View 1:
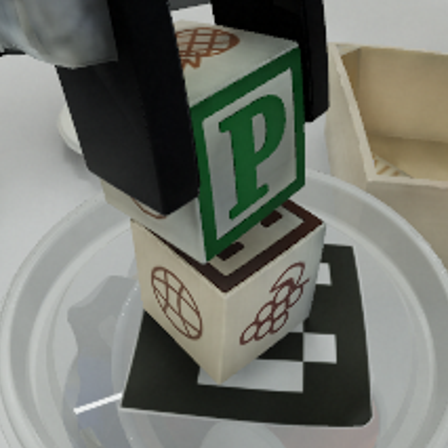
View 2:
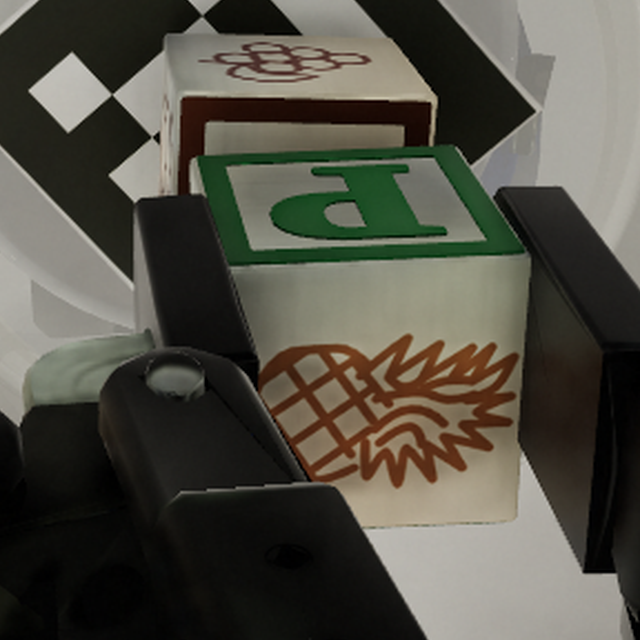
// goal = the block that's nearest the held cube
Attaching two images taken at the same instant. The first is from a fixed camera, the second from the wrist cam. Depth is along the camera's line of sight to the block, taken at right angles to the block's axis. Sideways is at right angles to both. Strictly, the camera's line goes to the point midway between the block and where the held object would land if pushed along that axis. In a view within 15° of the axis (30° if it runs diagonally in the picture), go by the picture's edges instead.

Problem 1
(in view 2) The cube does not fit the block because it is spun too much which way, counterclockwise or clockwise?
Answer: counterclockwise
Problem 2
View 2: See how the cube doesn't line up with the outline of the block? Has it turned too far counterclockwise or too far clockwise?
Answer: counterclockwise
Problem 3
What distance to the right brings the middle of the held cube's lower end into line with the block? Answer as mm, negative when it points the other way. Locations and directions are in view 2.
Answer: 0
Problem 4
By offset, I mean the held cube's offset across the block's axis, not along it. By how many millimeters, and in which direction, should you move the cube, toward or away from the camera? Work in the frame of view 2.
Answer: 5 mm toward the camera
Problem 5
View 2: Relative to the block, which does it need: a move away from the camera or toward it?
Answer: toward
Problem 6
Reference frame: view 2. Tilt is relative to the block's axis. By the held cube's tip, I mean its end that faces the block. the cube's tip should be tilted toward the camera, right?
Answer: no
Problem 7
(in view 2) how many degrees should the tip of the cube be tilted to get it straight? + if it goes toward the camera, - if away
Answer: -4°
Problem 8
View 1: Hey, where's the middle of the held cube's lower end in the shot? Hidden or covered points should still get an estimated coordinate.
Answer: [204, 193]
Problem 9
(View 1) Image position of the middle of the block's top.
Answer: [228, 218]
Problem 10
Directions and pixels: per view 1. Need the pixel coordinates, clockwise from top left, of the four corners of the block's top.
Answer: [126, 216], [228, 159], [329, 221], [224, 297]
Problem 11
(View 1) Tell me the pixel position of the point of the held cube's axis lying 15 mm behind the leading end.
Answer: [194, 127]
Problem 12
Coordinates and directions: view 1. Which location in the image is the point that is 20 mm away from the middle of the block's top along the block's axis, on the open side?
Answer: [226, 131]
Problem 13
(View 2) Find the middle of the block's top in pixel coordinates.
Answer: [299, 218]
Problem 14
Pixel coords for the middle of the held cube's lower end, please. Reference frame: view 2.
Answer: [321, 270]
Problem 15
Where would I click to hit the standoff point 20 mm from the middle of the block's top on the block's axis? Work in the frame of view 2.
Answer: [323, 282]
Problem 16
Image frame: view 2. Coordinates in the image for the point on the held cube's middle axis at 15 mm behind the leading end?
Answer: [345, 331]
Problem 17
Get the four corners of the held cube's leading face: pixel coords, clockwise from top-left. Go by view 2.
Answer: [189, 153], [458, 142], [447, 381], [192, 391]
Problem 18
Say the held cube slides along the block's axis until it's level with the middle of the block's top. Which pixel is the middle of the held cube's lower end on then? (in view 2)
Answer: [316, 255]
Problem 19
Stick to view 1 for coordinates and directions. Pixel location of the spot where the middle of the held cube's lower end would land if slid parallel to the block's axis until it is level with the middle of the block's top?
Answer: [205, 212]
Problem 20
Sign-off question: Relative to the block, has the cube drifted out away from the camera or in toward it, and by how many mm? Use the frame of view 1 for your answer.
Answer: Out away from the camera, 2 mm
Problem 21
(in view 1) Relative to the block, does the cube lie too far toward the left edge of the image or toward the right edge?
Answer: It lies too far toward the left edge.
